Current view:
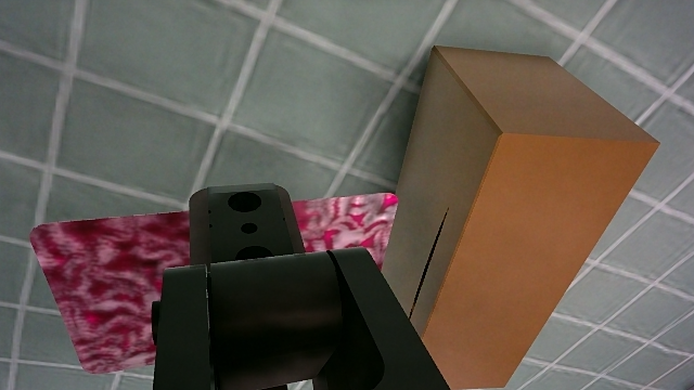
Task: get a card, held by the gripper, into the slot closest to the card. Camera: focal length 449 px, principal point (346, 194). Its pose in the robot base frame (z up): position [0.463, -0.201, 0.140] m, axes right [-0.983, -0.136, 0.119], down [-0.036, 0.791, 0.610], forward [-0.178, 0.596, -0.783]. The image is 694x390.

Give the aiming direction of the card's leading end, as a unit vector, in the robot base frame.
[-0.98, -0.02, -0.18]
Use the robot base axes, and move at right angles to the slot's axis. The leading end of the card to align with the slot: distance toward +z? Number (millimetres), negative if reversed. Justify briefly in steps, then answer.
Move toward the bottom of the picture ≈ 3.2 mm, along [0.00, 0.68, 0.73]
Move away from the viewer ≈ 6.7 mm, along [0.00, 0.73, -0.68]
z: 3.2 × 0.73 + 6.7 × -0.68 = -2.2 mm
Answer: -2.2
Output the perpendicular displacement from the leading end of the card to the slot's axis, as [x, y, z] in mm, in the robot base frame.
[0.0, 7.1, -2.2]
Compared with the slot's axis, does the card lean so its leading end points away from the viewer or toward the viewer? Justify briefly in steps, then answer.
If it were straight, the card would be seen about 75° from end-on
It's seen about 69° from end-on
Its tail end leans 75 - 69 = 6° toward the viewer, so its leading end points away from the viewer
Answer: away
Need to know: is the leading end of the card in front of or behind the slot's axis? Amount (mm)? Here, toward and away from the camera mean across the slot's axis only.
in front, 6.7 mm
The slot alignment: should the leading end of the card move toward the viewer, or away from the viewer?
away
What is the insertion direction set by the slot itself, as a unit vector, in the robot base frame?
[-1.00, 0.00, 0.00]
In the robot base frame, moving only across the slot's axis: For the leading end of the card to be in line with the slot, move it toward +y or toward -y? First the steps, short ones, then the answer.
Move toward the bottom of the picture ≈ 3.2 mm, along [0.00, 0.68, 0.73]
Move away from the viewer ≈ 6.7 mm, along [0.00, 0.73, -0.68]
y: 3.2 × 0.68 + 6.7 × 0.73 = 7.1 mm
Answer: +y
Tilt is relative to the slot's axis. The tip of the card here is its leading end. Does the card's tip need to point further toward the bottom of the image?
Yes
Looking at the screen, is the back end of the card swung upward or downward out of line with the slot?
downward
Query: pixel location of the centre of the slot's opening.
(423, 275)
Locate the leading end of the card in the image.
(382, 265)
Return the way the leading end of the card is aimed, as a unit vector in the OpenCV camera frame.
[0.95, -0.08, 0.30]
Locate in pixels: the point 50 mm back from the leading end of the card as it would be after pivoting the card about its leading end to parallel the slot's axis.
(213, 263)
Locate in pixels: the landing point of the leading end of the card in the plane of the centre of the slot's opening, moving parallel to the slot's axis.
(430, 265)
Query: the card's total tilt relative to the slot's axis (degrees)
10 degrees
